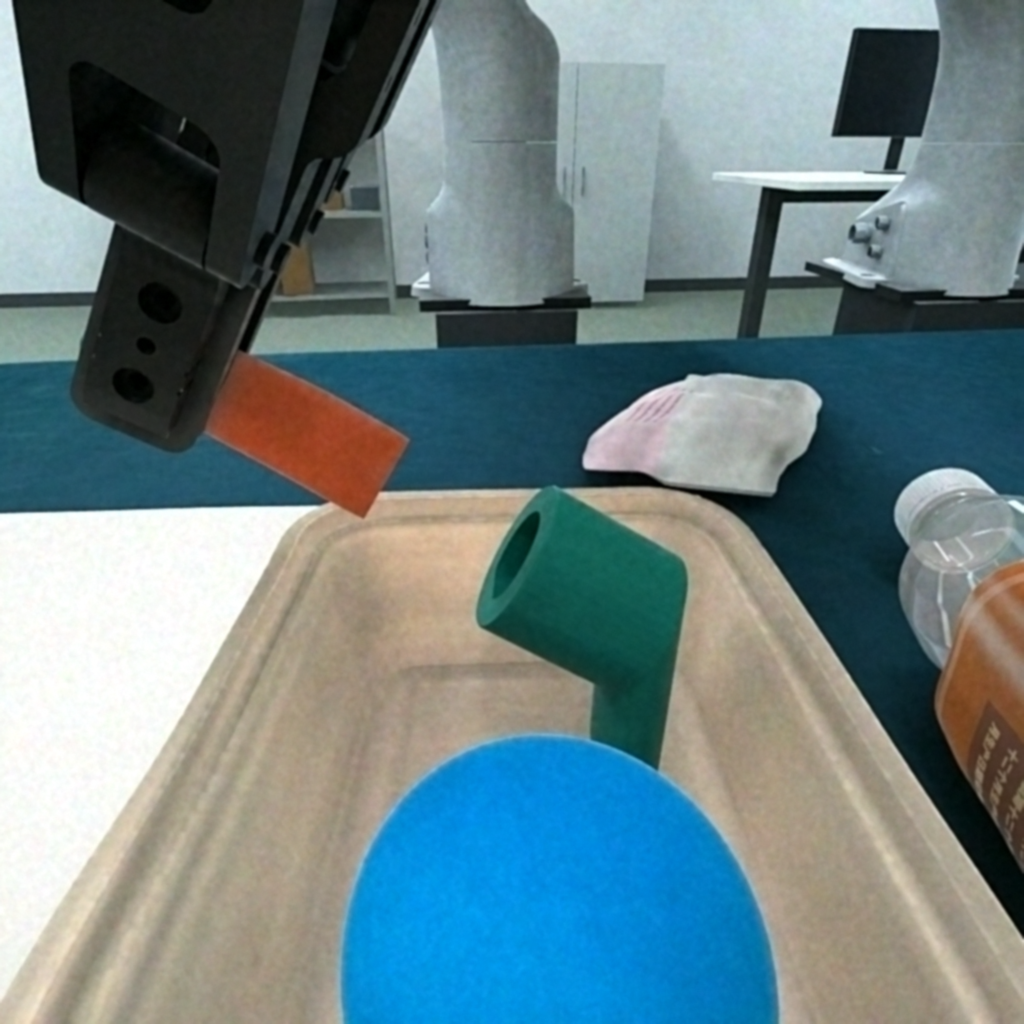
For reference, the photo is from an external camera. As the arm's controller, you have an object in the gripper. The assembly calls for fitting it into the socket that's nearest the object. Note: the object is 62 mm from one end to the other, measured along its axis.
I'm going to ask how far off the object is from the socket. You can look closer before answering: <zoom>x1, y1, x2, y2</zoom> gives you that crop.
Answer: <zoom>120, 360, 660, 900</zoom>
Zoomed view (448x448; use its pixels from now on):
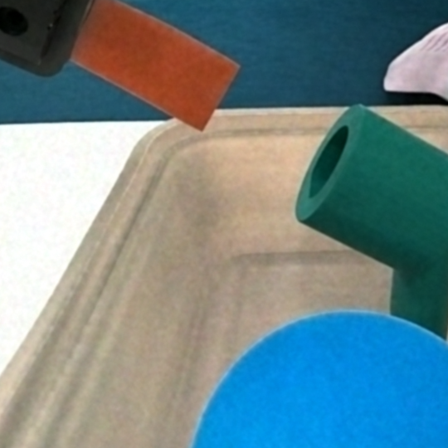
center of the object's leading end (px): (222, 99)
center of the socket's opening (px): (327, 161)
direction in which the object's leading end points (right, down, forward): [0.87, 0.47, 0.16]
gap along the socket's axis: 31.0 mm
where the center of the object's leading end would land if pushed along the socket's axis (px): (328, 156)
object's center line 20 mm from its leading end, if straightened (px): (148, 60)

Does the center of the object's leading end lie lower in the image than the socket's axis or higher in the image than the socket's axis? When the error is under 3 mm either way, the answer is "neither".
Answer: neither

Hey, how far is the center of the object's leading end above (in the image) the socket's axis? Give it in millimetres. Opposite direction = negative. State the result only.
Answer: 1.4

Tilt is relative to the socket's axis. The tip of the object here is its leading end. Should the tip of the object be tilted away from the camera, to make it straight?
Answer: Yes

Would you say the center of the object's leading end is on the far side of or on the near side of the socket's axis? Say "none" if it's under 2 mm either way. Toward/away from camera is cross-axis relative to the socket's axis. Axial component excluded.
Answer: none

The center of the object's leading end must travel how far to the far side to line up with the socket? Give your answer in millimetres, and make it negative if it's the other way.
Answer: -1.0
